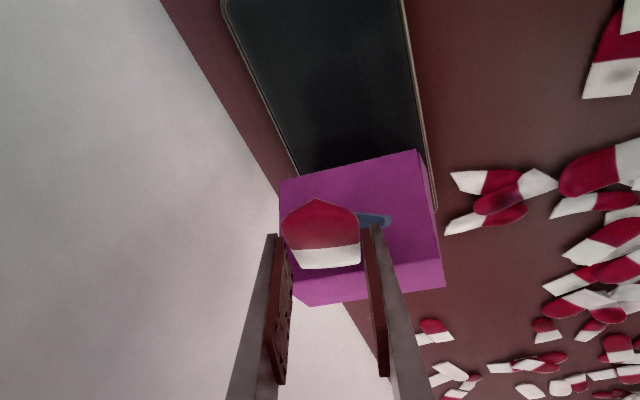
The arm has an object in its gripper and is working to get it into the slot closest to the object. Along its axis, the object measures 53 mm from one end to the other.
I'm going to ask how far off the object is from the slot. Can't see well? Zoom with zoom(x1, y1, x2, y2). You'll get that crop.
zoom(190, 190, 390, 390)
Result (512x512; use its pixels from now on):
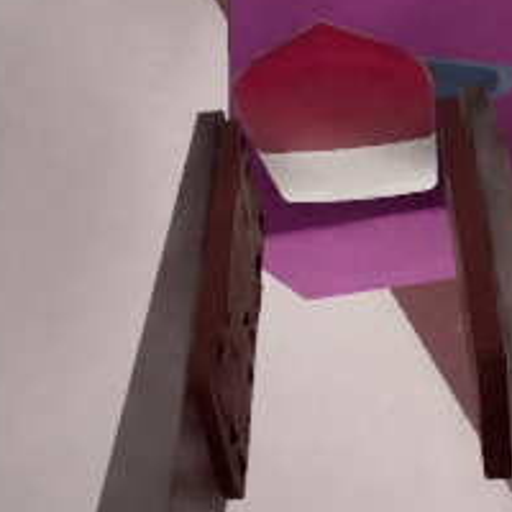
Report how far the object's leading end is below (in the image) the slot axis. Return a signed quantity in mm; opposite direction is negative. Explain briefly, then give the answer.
Leading end at [359, 184], slot at [412, 86]
Gap along the axis ≈ 5.7 mm
Pushed straight in, it lands at [369, 196]
Its miss has a component of 104.4 px toward the bottom of the picture
Scale that way ≈ 5.68 px/mm
Offset = 104.4 / 5.68 = 18.4 mm
Answer: 18.4
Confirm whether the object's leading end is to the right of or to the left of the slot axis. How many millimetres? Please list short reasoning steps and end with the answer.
Leading end at [359, 184], slot at [412, 86]
Gap along the axis ≈ 5.7 mm
Pushed straight in, it lands at [369, 196]
Its miss has a component of 46.2 px left
Scale that way ≈ 5.94 px/mm
Offset = 46.2 / 5.94 = 7.8 mm
Answer: 7.8 mm left
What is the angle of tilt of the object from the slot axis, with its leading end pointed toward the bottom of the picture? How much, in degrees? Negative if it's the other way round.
-3
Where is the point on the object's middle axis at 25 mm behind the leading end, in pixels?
[343, 128]
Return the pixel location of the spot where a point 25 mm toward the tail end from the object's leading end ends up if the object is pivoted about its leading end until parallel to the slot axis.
[304, 123]
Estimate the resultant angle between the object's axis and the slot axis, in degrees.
13
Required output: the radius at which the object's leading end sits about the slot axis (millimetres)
20.0
